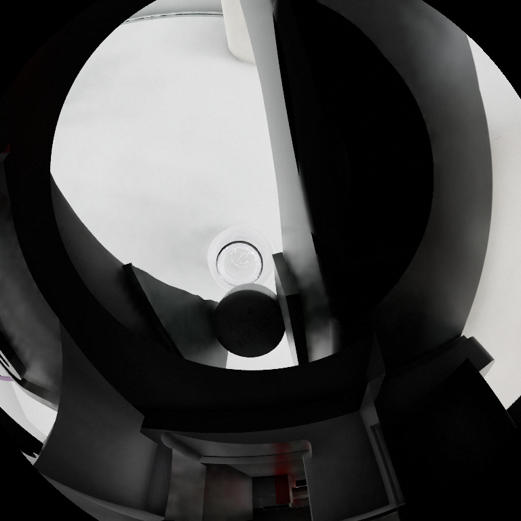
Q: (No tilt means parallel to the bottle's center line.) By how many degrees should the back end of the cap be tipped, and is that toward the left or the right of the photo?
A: 6°, toward the right.

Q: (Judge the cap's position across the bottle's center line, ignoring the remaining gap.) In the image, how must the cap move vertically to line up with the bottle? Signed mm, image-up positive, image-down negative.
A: +18.4 mm

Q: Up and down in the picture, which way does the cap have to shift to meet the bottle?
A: Up

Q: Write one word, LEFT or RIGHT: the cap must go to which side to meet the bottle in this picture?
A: LEFT
